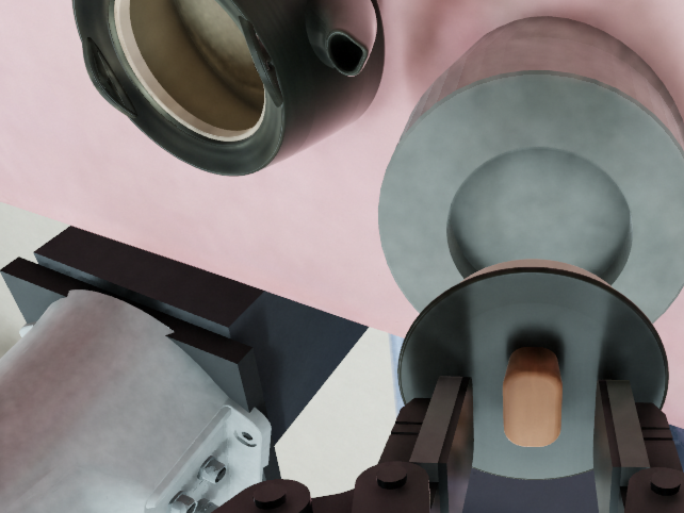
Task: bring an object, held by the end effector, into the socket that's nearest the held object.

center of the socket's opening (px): (539, 237)
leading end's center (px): (534, 350)
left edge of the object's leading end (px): (428, 345)
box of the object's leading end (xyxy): [428, 257, 640, 428]
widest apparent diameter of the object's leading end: 213 px
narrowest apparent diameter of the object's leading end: 170 px
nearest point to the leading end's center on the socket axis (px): (531, 391)
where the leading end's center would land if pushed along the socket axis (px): (541, 201)
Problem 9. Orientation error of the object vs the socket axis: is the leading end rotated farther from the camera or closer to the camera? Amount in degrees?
0°
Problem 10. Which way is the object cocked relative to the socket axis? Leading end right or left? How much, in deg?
left, 1°
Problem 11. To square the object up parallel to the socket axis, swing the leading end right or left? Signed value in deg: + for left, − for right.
-1
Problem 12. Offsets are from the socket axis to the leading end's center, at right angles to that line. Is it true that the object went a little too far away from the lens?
No
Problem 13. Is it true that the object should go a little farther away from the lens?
Yes
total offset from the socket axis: 12.5 mm
